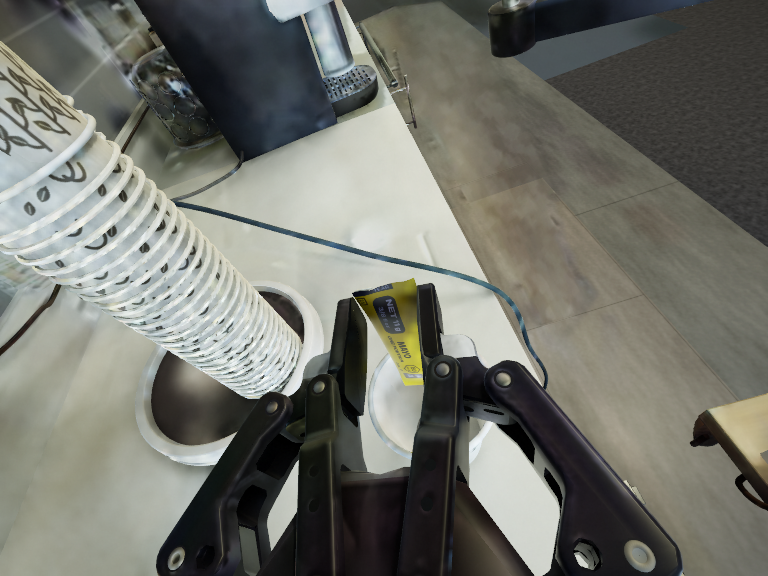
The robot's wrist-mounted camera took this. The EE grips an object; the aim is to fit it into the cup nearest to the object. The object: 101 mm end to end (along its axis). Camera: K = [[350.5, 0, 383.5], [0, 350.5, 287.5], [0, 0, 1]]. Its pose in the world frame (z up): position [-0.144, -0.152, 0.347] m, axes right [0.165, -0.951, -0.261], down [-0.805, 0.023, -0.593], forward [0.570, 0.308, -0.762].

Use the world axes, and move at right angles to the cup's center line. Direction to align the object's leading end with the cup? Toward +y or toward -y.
+y
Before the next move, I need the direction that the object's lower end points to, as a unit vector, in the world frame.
[-0.05, -0.04, -1.00]
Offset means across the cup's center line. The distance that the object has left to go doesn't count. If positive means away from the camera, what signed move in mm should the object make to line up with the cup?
+4.2 mm
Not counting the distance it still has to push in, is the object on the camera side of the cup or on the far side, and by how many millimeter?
On the camera side, 4.2 mm.
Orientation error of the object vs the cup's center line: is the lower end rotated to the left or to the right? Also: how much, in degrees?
right, 0.5°
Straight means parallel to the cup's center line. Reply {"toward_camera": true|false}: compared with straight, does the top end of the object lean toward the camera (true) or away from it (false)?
{"toward_camera": false}
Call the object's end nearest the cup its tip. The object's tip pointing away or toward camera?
toward
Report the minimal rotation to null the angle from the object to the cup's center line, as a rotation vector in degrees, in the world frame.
[2, -3, 0]
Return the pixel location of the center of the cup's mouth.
[429, 391]
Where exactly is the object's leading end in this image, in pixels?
[427, 384]
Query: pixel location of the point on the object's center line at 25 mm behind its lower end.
[419, 365]
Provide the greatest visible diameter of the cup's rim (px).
120 px
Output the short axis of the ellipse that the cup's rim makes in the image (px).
116 px
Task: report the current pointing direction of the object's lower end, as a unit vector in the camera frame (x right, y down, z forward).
[0.29, 0.63, 0.72]
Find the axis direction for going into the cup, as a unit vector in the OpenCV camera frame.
[0.26, 0.59, 0.76]
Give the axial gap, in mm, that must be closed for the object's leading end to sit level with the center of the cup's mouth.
21.0 mm
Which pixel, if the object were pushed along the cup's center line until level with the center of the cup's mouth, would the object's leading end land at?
[432, 396]
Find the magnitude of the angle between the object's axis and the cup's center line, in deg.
3.4°
